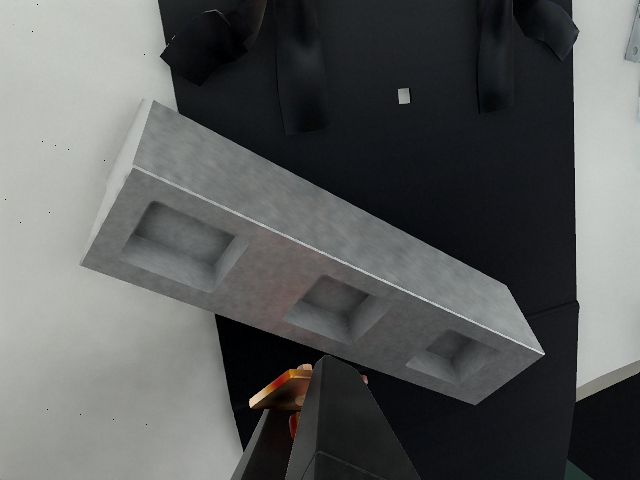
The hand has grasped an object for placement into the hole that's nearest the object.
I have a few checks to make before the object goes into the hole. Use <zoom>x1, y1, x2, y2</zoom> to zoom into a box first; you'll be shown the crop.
<zoom>180, 140, 470, 430</zoom>
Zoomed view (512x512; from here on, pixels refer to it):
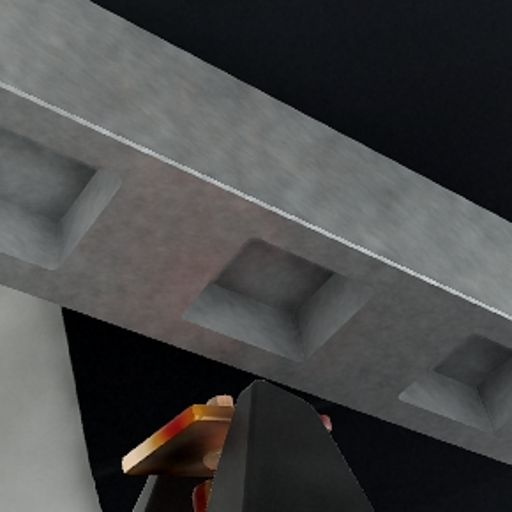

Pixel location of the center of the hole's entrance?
[278, 304]

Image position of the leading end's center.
[219, 400]

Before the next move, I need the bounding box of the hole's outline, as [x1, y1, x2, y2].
[178, 235, 378, 363]

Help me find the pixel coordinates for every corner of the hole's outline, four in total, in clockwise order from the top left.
[251, 235], [378, 290], [302, 363], [178, 317]

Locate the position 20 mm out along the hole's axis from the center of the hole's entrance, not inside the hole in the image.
[297, 404]

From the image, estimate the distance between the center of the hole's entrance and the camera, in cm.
14.9 cm

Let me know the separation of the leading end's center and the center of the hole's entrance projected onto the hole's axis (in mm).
17 mm

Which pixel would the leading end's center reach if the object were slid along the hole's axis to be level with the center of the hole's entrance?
[210, 314]

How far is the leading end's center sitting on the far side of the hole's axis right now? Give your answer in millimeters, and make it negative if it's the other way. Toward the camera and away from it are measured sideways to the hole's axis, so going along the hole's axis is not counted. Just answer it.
0

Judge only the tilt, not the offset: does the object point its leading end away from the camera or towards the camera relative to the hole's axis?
towards

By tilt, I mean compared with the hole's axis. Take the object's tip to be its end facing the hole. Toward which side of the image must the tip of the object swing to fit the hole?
Right

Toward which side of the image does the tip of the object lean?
Left

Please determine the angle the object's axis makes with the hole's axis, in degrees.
15 deg
